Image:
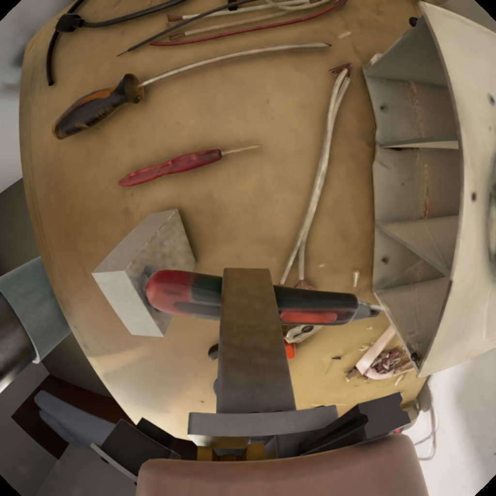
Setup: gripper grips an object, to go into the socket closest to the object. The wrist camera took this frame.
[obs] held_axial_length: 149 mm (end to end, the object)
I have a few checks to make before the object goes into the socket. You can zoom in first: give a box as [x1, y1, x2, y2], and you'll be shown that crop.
[90, 190, 340, 440]
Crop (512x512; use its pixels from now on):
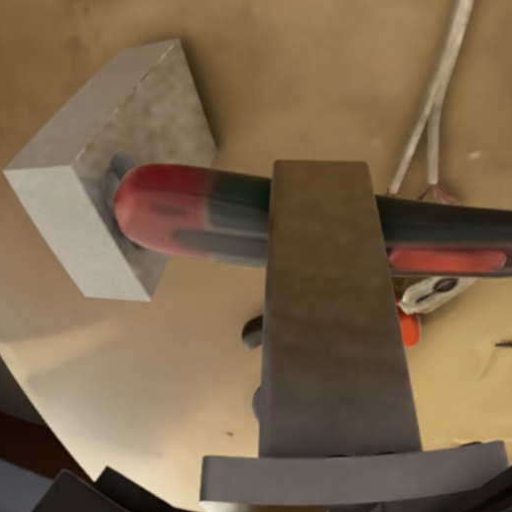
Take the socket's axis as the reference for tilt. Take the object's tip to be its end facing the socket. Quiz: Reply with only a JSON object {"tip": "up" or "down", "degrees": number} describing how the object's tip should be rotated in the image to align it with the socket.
{"tip": "down", "degrees": 11}
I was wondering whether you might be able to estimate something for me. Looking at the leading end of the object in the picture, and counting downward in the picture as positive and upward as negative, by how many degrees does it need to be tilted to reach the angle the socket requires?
+11°
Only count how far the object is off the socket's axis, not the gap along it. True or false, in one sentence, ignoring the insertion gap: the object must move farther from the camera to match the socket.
True, it must move farther from the camera.
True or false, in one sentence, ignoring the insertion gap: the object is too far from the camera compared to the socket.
False, it is not too far from the camera.
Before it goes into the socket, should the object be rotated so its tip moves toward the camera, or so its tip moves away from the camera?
It should be rotated so its tip moves away from the camera.
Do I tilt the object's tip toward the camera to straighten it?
No.
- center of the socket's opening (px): (132, 202)
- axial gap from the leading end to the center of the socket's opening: 3 mm
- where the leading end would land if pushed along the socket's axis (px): (118, 203)
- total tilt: 15°
